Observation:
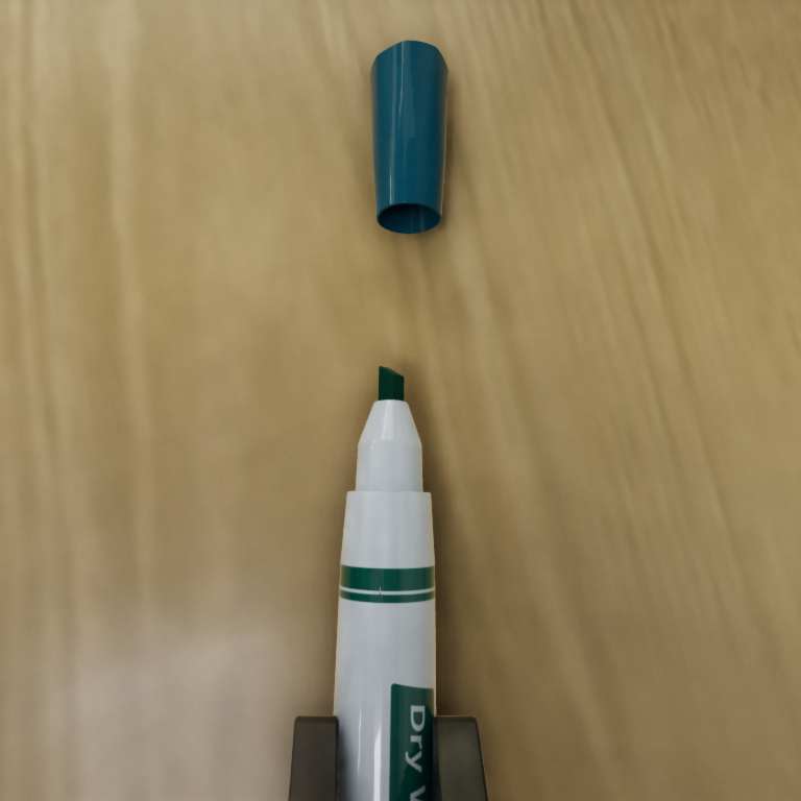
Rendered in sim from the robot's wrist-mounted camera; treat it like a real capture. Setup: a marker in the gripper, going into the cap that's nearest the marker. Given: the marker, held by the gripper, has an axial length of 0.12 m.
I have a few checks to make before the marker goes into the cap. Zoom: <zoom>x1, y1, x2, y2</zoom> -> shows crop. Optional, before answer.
<zoom>230, 120, 640, 530</zoom>
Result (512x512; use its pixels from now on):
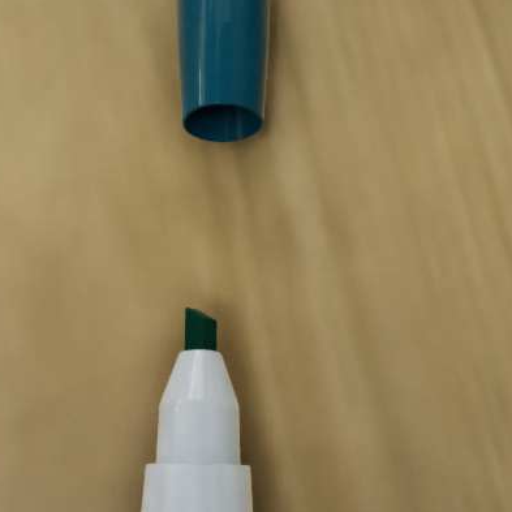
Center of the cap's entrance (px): (222, 123)
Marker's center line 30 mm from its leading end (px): (193, 502)
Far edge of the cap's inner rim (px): (222, 141)
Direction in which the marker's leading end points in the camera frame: [0.02, -0.98, 0.19]
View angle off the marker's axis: 75.6 degrees
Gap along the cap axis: 32.7 mm
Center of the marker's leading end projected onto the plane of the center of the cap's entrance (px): (199, 113)
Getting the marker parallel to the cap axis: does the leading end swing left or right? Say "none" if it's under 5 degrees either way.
none
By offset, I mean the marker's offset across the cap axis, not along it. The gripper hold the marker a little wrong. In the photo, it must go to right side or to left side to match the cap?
Right side
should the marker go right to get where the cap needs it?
yes
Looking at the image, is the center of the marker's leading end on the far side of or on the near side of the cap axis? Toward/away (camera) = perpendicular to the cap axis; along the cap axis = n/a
Near side
